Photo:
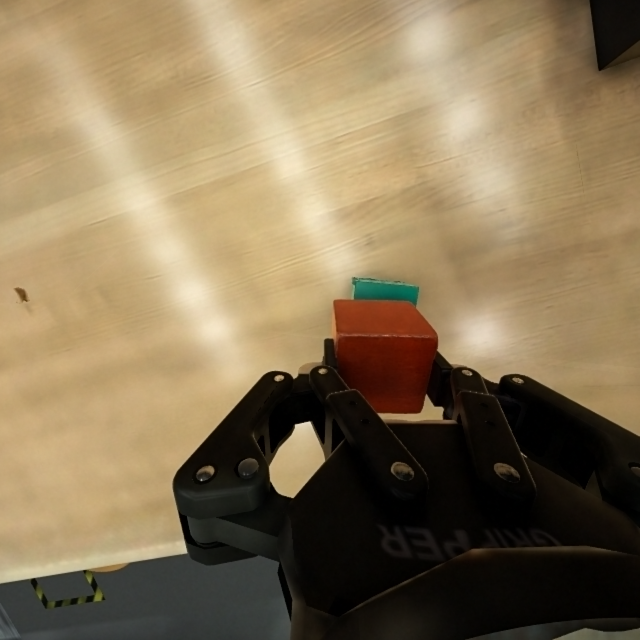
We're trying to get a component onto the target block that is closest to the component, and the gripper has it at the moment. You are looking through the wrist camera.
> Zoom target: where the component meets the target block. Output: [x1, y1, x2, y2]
[280, 280, 460, 460]
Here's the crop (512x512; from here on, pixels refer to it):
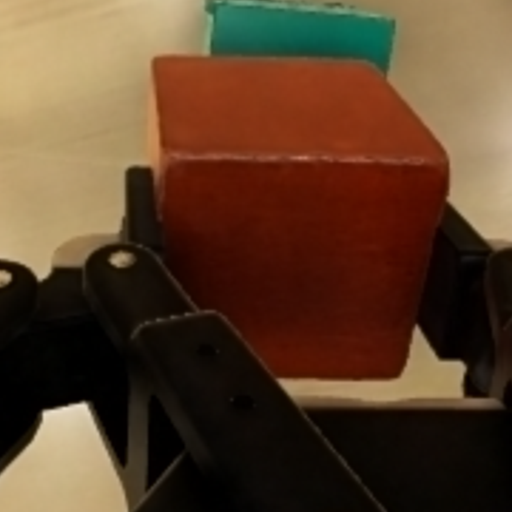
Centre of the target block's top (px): [290, 98]
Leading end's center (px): [250, 152]
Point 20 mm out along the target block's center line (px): [303, 113]
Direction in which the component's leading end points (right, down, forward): [0.00, -0.42, 0.91]
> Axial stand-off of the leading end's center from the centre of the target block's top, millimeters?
Hard to tell from nearly end-on: roughly 0 to 17 mm. A look from the side would settle it.
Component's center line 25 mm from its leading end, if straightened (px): [261, 179]
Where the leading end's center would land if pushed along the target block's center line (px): [246, 144]
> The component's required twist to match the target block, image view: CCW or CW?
CW
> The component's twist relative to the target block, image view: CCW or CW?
CCW
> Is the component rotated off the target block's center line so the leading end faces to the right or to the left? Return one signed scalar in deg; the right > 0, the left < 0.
-4.2
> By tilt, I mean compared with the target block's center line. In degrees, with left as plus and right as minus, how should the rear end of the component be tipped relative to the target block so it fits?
+4.2°
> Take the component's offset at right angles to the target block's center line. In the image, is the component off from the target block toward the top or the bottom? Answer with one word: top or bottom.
bottom
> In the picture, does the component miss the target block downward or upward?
It misses downward in the picture.
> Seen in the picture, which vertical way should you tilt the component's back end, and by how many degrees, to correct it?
Up, 14.4°
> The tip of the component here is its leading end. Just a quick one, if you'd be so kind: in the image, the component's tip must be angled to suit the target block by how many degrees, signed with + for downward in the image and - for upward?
+14.4°
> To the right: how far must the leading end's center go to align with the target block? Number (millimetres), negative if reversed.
10.4
